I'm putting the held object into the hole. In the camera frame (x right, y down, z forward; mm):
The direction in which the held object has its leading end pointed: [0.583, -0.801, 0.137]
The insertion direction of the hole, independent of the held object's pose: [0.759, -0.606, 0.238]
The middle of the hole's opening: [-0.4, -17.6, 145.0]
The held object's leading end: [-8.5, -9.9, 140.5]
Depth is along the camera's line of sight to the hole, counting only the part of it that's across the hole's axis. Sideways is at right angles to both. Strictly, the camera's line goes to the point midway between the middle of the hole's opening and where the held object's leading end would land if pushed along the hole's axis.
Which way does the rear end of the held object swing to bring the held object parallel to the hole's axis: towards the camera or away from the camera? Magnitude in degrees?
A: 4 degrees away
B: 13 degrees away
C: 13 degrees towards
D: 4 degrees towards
D
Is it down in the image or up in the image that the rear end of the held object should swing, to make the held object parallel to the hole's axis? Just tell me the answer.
Up
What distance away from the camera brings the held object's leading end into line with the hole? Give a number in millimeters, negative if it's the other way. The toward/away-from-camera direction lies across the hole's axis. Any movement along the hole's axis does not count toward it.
+2
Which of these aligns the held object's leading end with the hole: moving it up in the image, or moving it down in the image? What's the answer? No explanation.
Up
